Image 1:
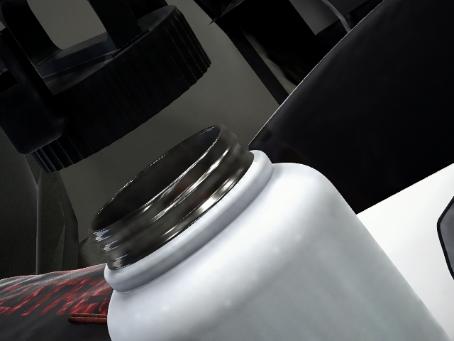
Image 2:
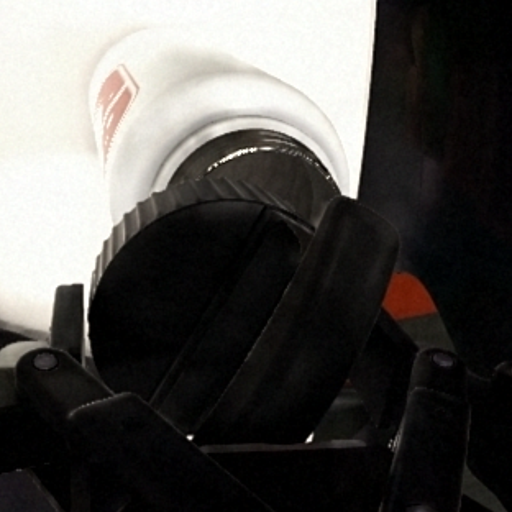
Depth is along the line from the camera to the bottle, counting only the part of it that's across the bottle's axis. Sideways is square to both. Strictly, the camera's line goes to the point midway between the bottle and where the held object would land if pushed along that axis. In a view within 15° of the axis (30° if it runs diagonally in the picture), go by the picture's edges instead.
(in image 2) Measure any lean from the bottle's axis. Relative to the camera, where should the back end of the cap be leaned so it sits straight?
Away from the camera
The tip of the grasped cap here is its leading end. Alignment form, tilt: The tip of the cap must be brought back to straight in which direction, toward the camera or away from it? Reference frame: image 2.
The tip must be brought back 5° toward the camera.
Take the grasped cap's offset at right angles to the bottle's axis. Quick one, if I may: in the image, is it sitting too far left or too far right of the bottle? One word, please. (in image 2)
left
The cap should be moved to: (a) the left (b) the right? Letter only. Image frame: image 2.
b
